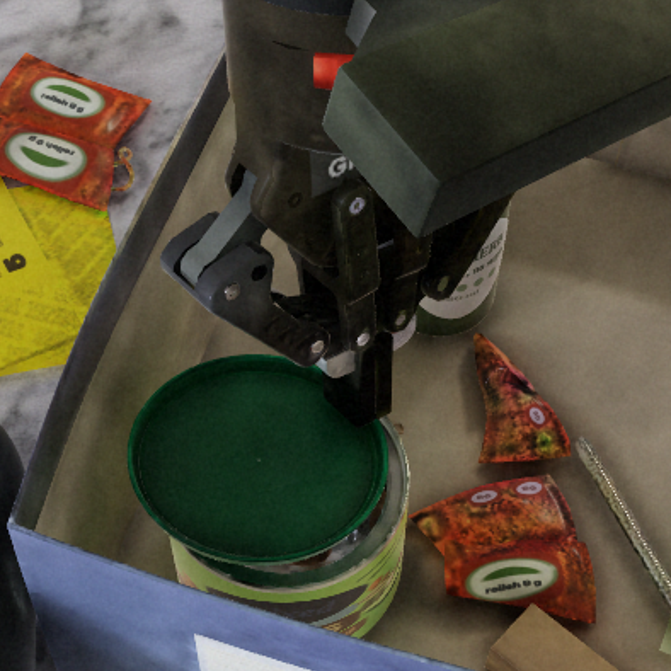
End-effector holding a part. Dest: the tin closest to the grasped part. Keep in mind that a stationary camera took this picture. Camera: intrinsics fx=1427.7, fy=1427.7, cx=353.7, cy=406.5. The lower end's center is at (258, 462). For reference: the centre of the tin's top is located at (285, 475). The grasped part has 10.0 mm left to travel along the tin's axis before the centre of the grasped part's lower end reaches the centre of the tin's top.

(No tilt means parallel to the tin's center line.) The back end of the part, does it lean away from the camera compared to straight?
Yes
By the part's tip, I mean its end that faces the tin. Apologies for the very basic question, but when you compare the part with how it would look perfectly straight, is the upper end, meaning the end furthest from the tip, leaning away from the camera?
Yes
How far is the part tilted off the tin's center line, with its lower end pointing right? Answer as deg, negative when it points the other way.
-5
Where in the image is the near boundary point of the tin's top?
(293, 590)
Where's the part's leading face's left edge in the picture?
(131, 464)
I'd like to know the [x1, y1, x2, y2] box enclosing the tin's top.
[159, 370, 410, 590]
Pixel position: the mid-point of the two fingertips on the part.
(357, 405)
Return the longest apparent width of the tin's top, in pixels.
251 px
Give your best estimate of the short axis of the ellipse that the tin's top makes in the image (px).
218 px
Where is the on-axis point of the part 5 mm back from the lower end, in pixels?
(259, 453)
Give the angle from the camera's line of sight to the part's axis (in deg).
37 degrees
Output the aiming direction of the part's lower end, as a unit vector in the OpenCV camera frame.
[-0.09, 0.63, 0.77]
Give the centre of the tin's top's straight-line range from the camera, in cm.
49.4 cm
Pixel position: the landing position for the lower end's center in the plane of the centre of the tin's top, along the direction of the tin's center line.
(259, 476)
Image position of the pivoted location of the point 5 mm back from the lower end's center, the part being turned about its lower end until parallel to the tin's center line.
(257, 454)
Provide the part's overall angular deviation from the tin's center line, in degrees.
8 degrees
